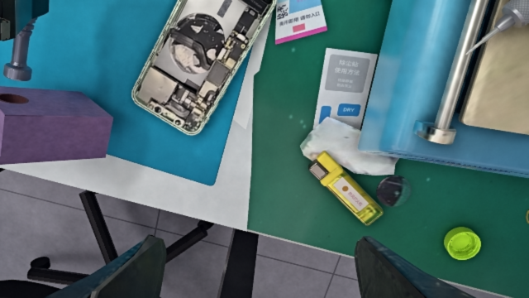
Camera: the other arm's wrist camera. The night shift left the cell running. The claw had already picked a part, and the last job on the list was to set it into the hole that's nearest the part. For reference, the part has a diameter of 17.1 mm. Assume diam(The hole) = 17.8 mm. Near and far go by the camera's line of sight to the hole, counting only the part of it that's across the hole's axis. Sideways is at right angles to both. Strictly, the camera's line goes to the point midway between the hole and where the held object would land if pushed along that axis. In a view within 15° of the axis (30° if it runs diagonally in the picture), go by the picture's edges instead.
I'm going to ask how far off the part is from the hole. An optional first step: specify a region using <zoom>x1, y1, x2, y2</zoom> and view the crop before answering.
<zoom>0, 0, 130, 130</zoom>
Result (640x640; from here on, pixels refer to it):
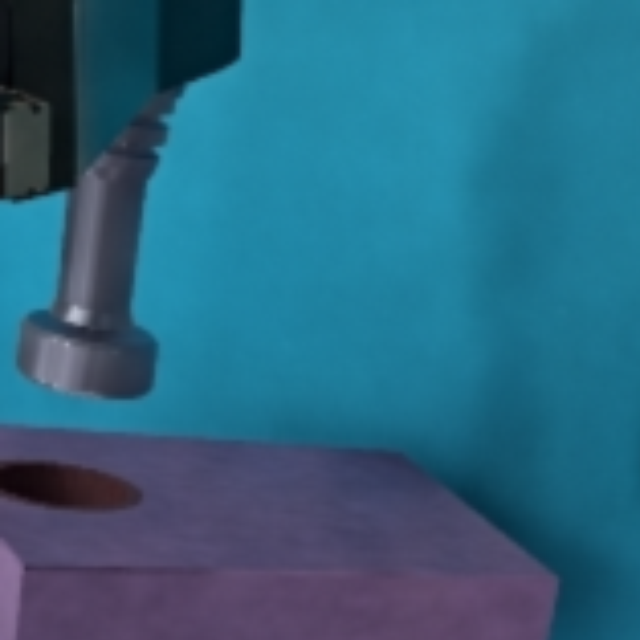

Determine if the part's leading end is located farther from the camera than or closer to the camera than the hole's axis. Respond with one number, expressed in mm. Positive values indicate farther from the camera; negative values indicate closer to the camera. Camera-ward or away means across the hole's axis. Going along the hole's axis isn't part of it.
-3.5

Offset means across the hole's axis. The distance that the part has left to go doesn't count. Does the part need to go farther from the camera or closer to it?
Farther from the camera, by 3.5 mm.

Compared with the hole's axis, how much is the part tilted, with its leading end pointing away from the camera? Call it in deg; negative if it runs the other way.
0

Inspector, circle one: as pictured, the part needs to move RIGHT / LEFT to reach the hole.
Left

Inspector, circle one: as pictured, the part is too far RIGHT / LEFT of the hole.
Right

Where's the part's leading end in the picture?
(85, 381)

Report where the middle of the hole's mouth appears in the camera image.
(59, 485)

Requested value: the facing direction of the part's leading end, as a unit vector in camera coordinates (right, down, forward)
[-0.31, 0.90, 0.31]

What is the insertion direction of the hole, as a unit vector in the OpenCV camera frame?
[-0.31, 0.90, 0.31]

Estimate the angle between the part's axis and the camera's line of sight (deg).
74

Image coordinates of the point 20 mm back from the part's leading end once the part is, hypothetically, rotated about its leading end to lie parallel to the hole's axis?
(100, 249)

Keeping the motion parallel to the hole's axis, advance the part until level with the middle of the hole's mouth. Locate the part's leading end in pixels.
(72, 495)
